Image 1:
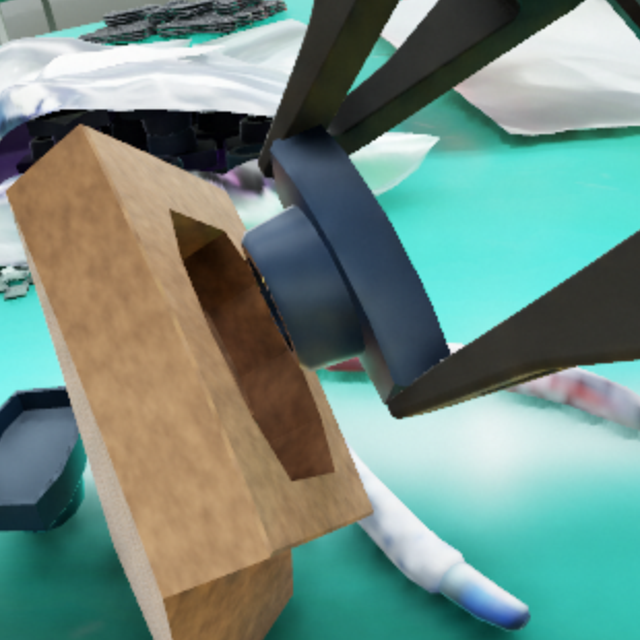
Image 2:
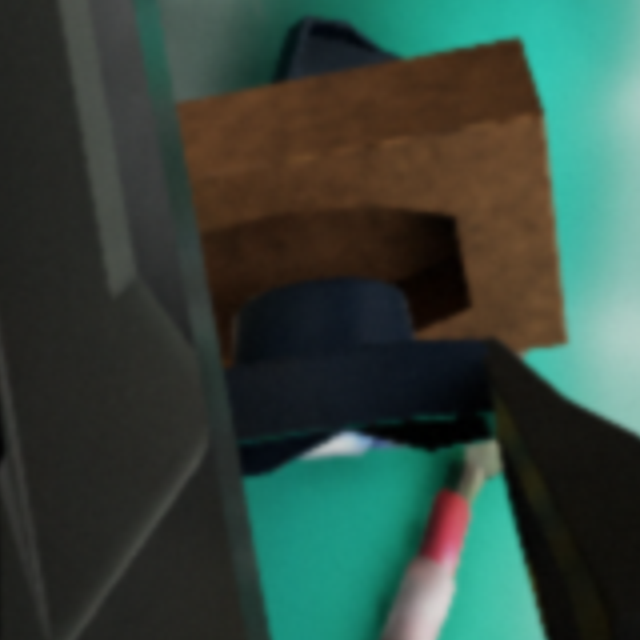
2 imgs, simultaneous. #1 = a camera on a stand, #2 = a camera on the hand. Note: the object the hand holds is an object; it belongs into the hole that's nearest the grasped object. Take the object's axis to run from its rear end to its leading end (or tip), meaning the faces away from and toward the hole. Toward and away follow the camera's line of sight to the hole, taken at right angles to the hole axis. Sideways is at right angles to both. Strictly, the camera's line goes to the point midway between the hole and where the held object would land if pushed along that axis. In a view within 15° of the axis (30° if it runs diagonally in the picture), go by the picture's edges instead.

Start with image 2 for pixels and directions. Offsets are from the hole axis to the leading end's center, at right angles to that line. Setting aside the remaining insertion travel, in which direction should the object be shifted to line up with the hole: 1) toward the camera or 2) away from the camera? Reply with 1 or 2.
2
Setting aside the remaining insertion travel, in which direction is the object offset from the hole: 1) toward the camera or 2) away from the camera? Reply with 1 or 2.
1
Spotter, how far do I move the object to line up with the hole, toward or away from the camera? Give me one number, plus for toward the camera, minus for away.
-4.4 mm
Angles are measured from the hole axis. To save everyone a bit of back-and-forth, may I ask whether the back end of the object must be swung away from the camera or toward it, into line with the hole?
Toward
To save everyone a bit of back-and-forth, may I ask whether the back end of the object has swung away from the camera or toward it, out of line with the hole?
Away
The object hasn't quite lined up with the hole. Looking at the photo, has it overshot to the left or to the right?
It has overshot to the right.
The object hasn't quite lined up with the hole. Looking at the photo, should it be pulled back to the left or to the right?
It should be pulled back to the left.
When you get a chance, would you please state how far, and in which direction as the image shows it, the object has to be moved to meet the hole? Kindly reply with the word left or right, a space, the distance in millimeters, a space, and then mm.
left 2.7 mm
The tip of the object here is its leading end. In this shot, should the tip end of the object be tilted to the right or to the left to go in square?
It should be tilted to the right.
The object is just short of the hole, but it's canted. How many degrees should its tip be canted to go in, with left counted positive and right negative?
-6°
